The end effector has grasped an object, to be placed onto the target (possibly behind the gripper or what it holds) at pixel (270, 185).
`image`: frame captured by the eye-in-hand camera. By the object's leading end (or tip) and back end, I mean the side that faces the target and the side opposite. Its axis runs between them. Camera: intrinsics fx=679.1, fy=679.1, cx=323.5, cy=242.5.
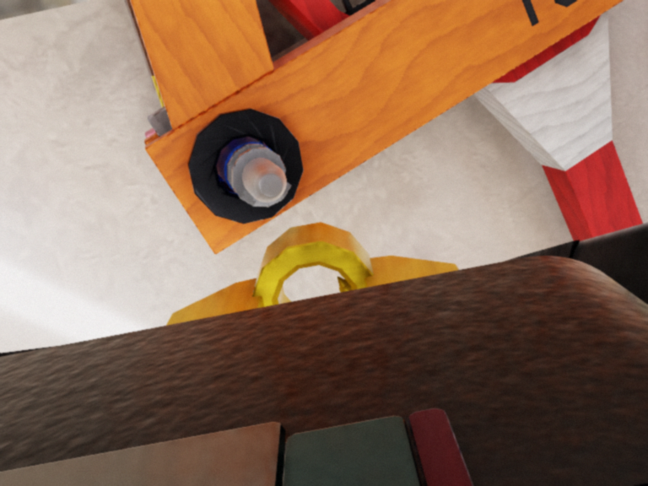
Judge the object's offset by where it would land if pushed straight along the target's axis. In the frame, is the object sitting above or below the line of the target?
Below

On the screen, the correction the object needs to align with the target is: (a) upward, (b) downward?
(a) upward

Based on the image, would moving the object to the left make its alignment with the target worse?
No

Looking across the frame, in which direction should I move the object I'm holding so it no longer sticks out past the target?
To the left.

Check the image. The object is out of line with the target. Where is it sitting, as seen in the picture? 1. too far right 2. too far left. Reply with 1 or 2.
1

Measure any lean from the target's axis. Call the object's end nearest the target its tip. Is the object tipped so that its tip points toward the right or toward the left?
Its tip points toward the right.

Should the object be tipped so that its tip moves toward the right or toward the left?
Its tip should move toward the left.
